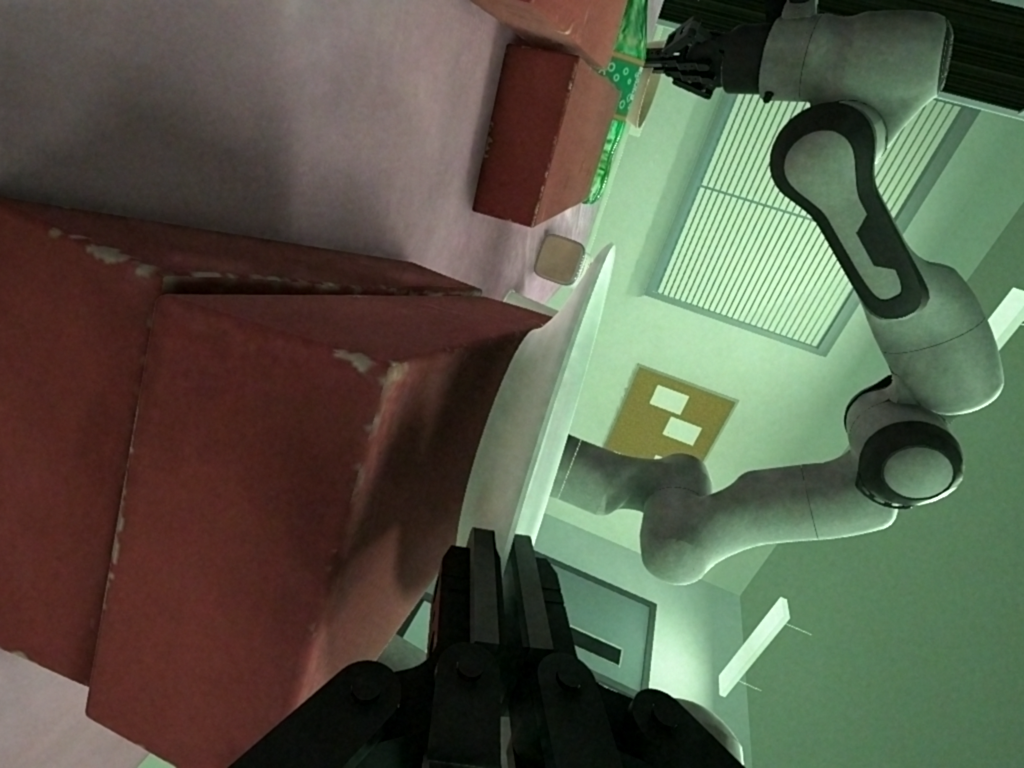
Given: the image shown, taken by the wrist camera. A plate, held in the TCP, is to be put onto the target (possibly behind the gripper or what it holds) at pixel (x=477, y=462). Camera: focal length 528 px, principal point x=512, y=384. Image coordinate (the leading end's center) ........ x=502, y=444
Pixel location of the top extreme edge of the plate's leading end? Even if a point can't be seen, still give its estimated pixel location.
x=538, y=331
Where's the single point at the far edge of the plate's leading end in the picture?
x=514, y=452
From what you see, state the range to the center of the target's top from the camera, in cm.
23.1 cm
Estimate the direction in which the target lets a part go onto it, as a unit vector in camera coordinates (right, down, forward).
[-0.92, -0.36, 0.16]
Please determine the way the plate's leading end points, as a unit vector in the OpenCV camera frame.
[-0.95, -0.28, 0.16]
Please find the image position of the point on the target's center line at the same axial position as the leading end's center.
x=495, y=469
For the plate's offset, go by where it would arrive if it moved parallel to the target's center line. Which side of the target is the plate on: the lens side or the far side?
the lens side
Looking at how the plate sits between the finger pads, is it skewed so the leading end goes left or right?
Left
